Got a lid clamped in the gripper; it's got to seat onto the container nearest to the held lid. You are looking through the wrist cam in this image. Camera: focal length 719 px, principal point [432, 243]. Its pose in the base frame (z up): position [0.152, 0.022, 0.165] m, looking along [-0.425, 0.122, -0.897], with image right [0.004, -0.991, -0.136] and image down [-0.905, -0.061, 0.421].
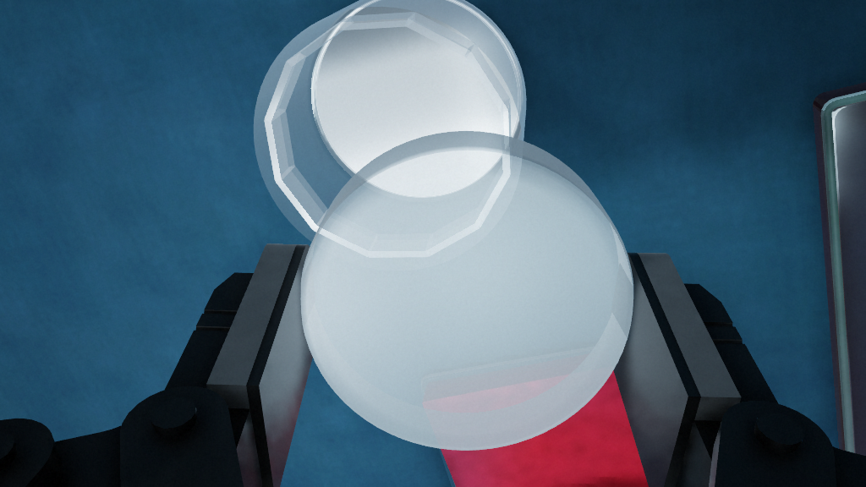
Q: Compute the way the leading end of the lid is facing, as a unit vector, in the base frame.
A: [-0.08, 0.12, -0.99]
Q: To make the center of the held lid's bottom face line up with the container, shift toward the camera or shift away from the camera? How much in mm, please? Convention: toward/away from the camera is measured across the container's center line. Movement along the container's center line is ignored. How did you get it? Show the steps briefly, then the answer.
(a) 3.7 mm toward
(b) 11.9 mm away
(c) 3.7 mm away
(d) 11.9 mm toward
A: Leading end at [464, 282], container at [387, 147]
Gap along the axis ≈ 17.1 mm
Pushed straight on, it lands at [472, 241]
Its miss has a component of 56.9 px away from the camera
Scale that way ≈ 4.77 px/mm
Offset = 56.9 / 4.77 = 11.9 mm
Answer: d
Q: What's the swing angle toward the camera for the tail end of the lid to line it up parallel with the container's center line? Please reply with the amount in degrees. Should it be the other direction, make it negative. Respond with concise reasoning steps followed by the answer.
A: Leading end at [464, 282]
10 mm back along its center line: [465, 307]
If it were straight, that would be at [458, 311]
The difference has a component of 5.9 px toward the camera
At about 5.3 px/mm, that's 5.9 / 5.3 = 1.1 mm
Its tail end leans asin(1.1 / 10) = 6° that way, so its leading end points away from the camera
Answer: -6
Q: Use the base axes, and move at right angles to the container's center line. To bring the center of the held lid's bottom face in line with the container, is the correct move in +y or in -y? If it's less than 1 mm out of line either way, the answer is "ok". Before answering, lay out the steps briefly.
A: Move right ≈ -22.0 mm, along [-0.33, -0.94, 0.00]
Move away from the camera ≈ -11.9 mm, along [-0.94, 0.33, 0.00]
y: -22.0 × -0.94 + -11.9 × 0.33 = 16.8 mm
Answer: +y
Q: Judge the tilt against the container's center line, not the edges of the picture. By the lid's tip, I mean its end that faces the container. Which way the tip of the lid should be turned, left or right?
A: It should be turned to the right.
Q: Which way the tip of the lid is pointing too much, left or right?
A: It points too much to the left.
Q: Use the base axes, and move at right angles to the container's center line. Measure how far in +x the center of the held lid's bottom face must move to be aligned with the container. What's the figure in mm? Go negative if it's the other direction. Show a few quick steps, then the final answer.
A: Move right ≈ -22.0 mm, along [-0.33, -0.94, 0.00]
Move away from the camera ≈ -11.9 mm, along [-0.94, 0.33, 0.00]
x: -22.0 × -0.33 + -11.9 × -0.94 = 18.4 mm
Answer: 18.4
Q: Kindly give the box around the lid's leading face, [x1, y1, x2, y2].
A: [311, 131, 618, 412]
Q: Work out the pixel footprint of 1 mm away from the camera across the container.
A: 5.0
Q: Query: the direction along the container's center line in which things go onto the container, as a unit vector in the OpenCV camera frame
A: [0.14, -0.42, 0.90]
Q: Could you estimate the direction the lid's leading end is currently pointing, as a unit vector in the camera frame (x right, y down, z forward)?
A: [0.02, -0.35, 0.93]
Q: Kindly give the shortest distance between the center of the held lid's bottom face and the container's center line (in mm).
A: 25.0 mm
